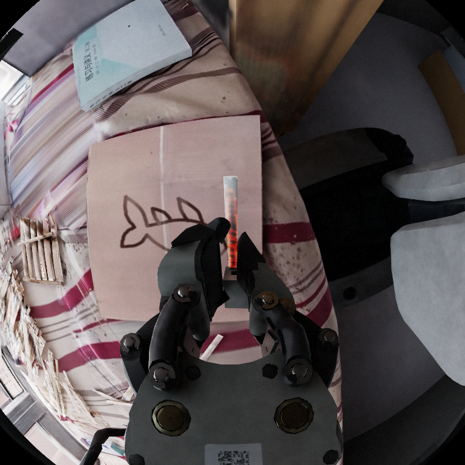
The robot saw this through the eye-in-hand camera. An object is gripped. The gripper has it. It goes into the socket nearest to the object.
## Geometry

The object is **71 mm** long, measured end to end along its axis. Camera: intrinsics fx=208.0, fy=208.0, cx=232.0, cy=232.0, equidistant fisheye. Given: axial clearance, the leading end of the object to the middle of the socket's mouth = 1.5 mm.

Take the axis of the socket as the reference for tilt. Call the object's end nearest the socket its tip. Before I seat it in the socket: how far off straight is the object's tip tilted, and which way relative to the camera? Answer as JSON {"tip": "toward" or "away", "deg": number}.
{"tip": "away", "deg": 20}
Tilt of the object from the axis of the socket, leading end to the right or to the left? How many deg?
1° left
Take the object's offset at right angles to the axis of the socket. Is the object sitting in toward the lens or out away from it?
out
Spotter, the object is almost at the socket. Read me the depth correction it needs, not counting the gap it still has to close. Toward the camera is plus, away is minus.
+2.4 mm
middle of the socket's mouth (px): (237, 272)
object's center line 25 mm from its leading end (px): (231, 244)
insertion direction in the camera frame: [0.04, 0.92, 0.38]
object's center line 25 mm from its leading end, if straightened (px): (230, 236)
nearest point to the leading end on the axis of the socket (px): (237, 271)
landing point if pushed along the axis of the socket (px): (232, 271)
